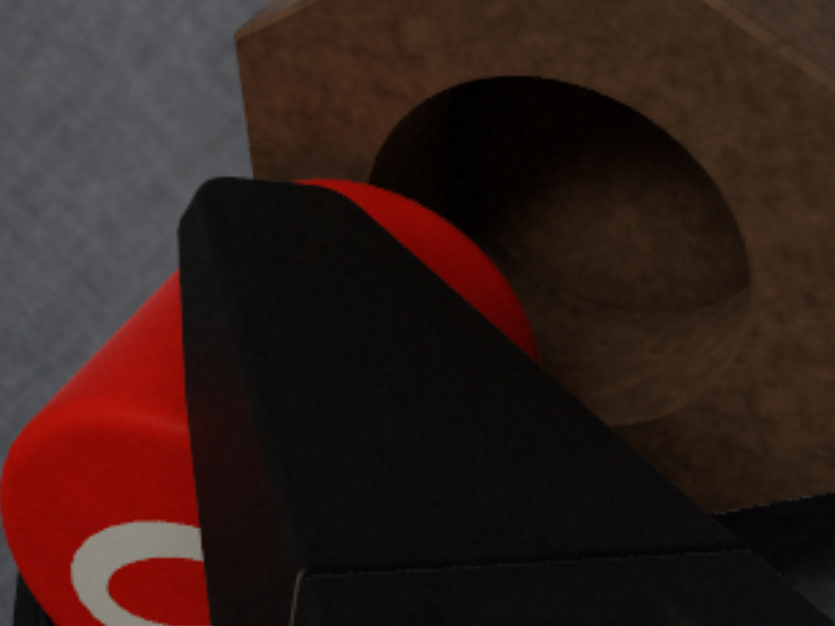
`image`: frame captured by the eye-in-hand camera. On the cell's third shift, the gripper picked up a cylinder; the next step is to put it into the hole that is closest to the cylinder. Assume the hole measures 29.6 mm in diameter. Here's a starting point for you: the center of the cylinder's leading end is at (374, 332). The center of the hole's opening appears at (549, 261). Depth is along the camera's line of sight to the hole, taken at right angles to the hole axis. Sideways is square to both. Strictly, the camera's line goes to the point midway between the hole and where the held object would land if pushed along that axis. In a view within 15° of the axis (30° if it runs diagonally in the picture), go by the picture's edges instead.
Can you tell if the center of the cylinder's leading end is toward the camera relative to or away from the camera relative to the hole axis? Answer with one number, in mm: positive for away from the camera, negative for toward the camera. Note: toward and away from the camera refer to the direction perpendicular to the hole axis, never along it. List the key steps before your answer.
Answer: Leading end at (374, 332), hole at (549, 261)
Gap along the axis ≈ 2.5 mm
Pushed straight in, it lands at (388, 314)
Its miss has a component of 137.5 px away from the camera
Scale that way ≈ 9.92 px/mm
Offset = 137.5 / 9.92 = 13.9 mm
So: 13.9
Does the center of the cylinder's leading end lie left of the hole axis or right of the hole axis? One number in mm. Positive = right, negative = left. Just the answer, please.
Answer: -7.5
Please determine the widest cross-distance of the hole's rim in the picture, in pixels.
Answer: 412
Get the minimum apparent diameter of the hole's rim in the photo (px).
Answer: 319
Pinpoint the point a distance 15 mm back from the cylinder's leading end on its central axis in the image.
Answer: (283, 452)
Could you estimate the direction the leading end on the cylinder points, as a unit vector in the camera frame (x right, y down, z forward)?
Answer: [0.39, -0.54, 0.75]
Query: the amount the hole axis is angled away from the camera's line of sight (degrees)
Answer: 39
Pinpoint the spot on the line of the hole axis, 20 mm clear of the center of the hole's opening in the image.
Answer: (438, 428)
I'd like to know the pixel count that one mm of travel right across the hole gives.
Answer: 13.8
